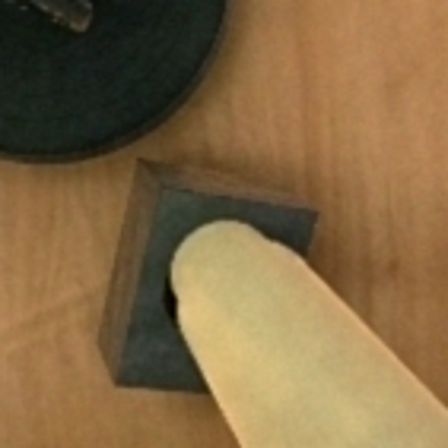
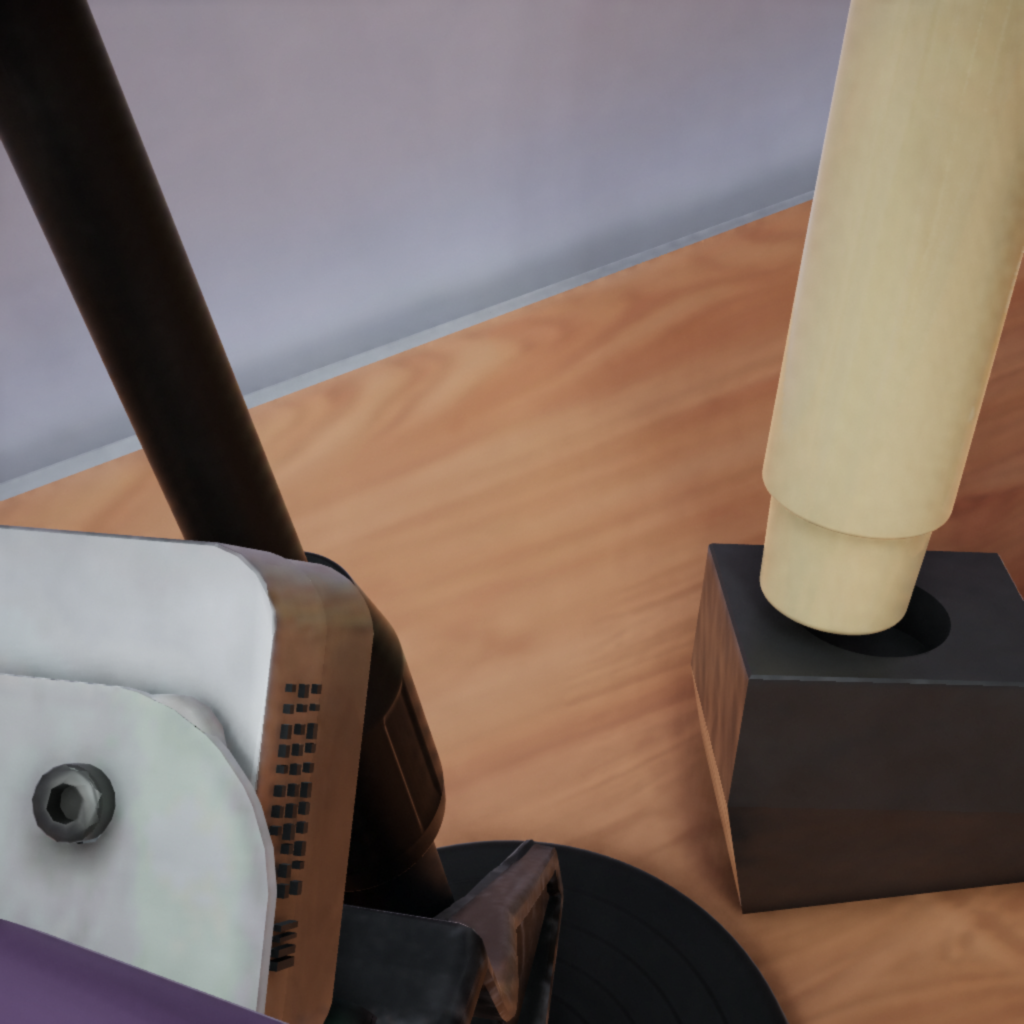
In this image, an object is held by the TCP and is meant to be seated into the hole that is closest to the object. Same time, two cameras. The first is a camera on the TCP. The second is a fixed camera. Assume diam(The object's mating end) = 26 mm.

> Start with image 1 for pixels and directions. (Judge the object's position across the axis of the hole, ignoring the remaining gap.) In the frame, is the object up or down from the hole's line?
It's up from the line in the frame.
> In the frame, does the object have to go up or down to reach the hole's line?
It has to go down in the frame.
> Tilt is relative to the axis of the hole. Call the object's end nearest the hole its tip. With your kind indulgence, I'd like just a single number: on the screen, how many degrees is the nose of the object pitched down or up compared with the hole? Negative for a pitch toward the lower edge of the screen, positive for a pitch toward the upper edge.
+2°
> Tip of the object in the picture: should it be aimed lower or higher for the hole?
lower
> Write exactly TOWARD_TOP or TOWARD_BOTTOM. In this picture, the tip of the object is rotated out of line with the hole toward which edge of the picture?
TOWARD_TOP
